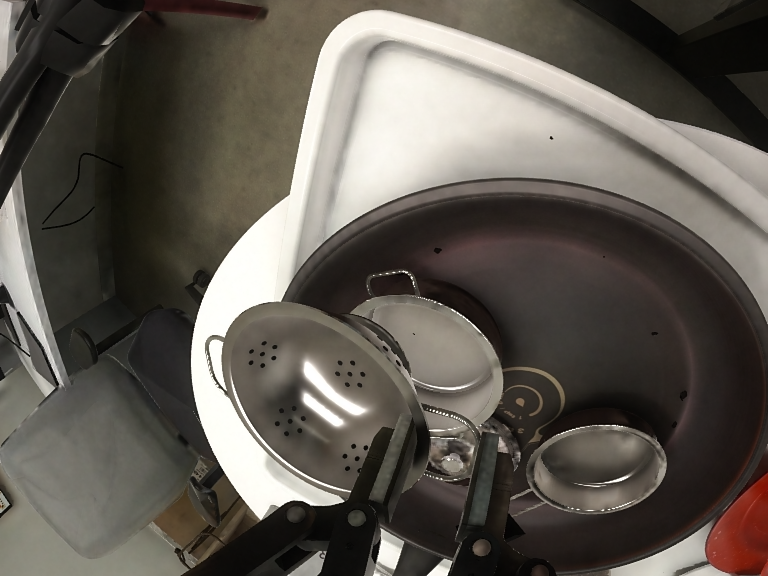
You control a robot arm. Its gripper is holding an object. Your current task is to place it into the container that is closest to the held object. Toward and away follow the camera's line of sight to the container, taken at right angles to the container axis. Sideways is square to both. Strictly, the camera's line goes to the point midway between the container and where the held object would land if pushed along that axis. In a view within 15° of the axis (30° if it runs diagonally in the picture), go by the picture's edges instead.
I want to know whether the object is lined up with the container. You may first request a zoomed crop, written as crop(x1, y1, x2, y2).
crop(180, 50, 580, 450)
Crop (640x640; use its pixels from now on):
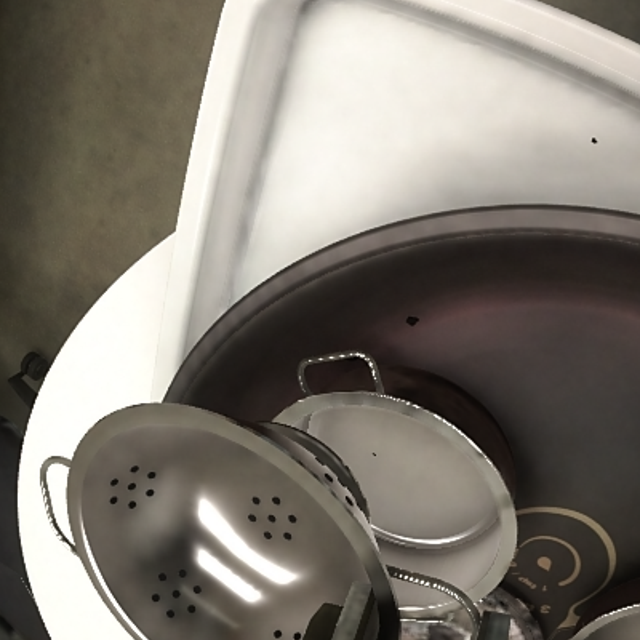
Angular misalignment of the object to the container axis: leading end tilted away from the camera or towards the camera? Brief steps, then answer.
Leading end at (282, 506)
30 mm back along its center line: (231, 563)
If it were straight, that would be at (232, 570)
The difference has a component of 5.7 px towards the camera
At about 2.14 px/mm, that's 5.7 / 2.14 = 2.7 mm
Its back end leans asin(2.7 / 30) = 5° that way, so its leading end points away from the camera
Answer: away
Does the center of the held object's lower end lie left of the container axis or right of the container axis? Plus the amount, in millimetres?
27.2 mm left
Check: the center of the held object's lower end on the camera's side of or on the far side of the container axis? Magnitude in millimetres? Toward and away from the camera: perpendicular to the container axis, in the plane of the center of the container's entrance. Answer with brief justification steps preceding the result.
Leading end at (282, 506), container at (375, 518)
Gap along the axis ≈ 32.4 mm
Pushed straight in, it lands at (326, 450)
Its miss has a component of 29.6 px towards the camera
Scale that way ≈ 2.13 px/mm
Offset = 29.6 / 2.13 = 13.9 mm
Answer: 13.9 mm to the camera's side
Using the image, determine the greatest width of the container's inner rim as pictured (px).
254
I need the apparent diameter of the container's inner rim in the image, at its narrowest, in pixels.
186
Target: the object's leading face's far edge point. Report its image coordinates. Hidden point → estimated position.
(250, 560)
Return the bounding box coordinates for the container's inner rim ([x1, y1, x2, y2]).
[262, 406, 501, 608]
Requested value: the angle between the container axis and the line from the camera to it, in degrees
44
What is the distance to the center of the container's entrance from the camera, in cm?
22.1 cm
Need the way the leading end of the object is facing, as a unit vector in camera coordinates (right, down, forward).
[0.40, -0.35, 0.85]
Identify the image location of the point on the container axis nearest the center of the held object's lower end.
(340, 579)
